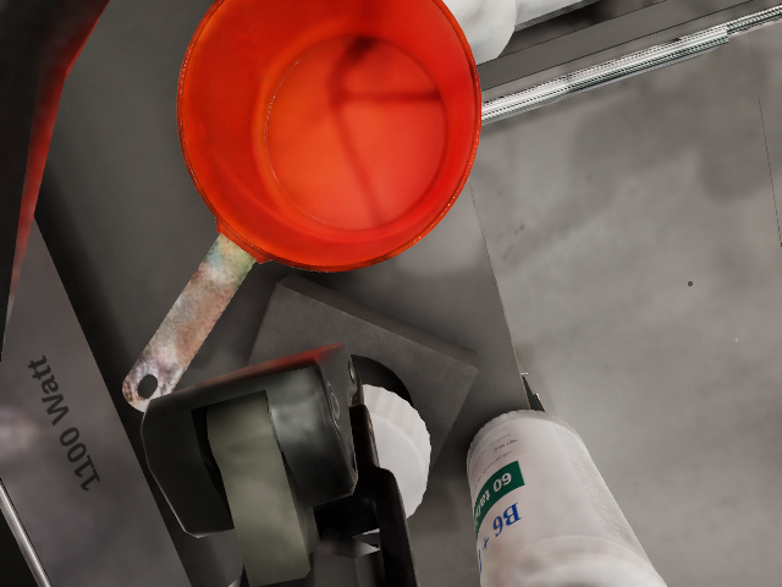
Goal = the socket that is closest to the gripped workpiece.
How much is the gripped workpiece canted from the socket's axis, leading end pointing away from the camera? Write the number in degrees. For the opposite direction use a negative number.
-3

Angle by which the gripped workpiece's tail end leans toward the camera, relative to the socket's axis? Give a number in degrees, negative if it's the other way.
-3

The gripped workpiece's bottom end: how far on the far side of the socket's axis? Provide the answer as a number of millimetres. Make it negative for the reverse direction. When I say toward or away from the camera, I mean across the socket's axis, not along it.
+3.3

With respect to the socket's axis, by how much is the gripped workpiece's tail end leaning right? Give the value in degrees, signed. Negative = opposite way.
0

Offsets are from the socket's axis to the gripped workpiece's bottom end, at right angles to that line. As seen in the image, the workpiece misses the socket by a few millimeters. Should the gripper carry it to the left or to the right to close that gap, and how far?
To the left, 9.1 mm

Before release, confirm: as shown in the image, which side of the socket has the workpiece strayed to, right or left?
Right

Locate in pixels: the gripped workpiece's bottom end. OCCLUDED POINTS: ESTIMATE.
(364, 444)

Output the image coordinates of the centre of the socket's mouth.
(350, 415)

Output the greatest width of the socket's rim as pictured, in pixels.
128

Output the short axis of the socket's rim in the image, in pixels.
115

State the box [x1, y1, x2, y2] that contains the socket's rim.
[288, 354, 413, 472]

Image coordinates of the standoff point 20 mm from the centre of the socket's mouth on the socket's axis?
(340, 440)

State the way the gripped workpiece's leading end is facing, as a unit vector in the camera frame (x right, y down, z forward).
[0.12, -0.26, 0.96]

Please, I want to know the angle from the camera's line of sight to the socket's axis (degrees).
29

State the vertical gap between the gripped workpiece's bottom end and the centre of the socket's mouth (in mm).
12.0

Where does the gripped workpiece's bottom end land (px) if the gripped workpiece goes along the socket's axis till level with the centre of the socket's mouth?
(369, 429)
